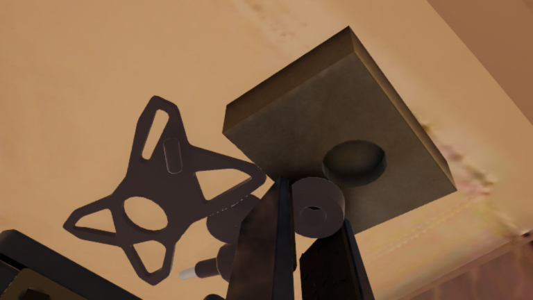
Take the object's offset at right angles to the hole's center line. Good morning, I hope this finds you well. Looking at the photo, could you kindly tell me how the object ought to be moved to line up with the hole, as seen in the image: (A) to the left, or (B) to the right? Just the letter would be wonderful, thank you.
B
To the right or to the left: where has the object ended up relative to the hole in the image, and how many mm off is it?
To the left, 16.2 mm
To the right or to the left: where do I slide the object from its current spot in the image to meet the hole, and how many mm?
To the right, 16.2 mm
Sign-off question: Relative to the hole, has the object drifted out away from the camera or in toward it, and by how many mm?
Out away from the camera, 13.6 mm
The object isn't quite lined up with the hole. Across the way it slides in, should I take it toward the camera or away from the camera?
toward
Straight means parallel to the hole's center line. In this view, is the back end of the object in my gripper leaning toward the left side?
Yes
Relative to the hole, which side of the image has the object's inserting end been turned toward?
Right
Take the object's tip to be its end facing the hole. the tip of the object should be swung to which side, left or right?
left
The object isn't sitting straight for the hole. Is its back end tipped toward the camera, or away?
Toward
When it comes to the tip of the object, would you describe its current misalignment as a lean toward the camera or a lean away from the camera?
Away
